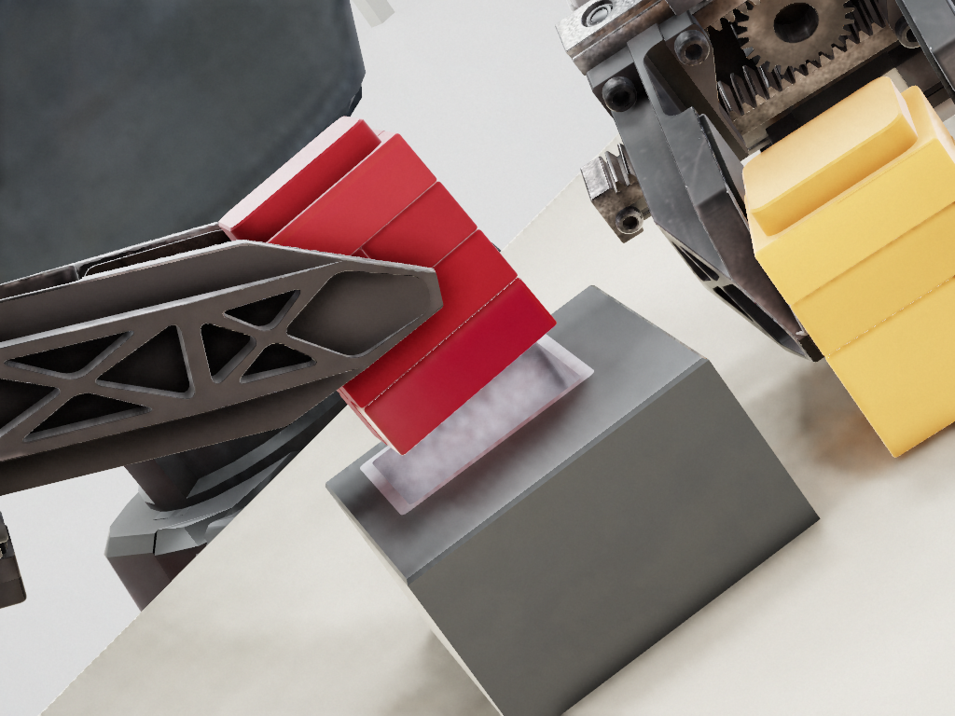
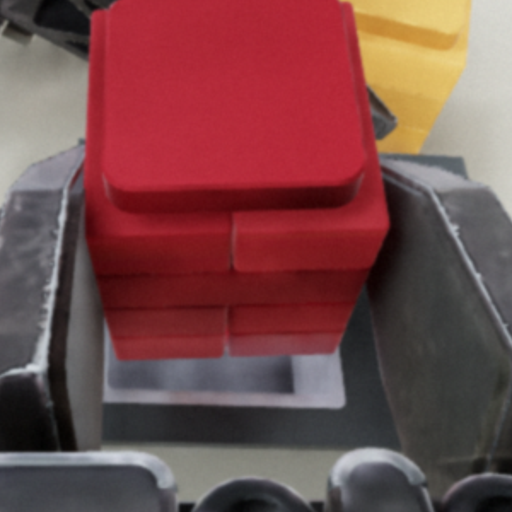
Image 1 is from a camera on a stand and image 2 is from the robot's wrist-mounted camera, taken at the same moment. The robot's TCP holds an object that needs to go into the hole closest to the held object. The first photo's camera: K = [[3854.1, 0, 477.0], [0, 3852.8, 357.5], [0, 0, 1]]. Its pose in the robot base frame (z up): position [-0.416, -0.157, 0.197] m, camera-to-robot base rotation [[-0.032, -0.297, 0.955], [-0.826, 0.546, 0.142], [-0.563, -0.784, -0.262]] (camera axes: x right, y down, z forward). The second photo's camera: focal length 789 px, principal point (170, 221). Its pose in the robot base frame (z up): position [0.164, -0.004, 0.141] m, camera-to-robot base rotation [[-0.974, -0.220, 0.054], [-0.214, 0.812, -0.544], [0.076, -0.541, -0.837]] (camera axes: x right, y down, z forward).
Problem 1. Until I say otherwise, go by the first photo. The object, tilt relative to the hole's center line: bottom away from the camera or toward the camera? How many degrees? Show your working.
If it were straight, the object would be seen about 75° from end-on
It's seen about 81° from end-on
Its tail end leans 81 - 75 = 6° away from the camera, so its bottom points toward the camera
Answer: 6° toward

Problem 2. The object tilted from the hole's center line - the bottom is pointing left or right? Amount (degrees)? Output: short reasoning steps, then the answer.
Bottom at (464, 381)
30 mm back along its center line: (342, 236)
If it were straight, that would be at (355, 230)
The difference has a component of 13.7 px left
At about 6.43 px/mm, that's 13.7 / 6.43 = 2.1 mm
Its tail end leans asin(2.1 / 30) = 4° that way, so its bottom points right
Answer: 4° right

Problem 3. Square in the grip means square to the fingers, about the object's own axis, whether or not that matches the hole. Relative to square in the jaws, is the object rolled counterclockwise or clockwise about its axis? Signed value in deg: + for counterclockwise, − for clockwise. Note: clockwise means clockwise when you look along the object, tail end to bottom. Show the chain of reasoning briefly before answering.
Across its bottom, its midline runs from (388, 447) to (540, 316)
Square in the fingers, that would run from (388, 446) to (541, 316)
So it's rolled about 1° counterclockwise
Answer: 1
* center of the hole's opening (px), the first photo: (474, 420)
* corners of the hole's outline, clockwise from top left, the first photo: (370, 462), (534, 340), (582, 376), (410, 505)
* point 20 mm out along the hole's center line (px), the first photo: (402, 321)
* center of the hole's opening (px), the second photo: (216, 292)
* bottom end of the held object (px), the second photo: (220, 260)
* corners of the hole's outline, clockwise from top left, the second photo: (115, 202), (309, 210), (331, 395), (107, 388)
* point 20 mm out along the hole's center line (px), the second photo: (234, 225)
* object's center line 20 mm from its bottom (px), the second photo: (223, 193)
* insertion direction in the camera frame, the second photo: [-0.08, 0.54, 0.84]
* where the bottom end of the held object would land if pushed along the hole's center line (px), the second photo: (215, 279)
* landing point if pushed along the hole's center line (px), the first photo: (486, 411)
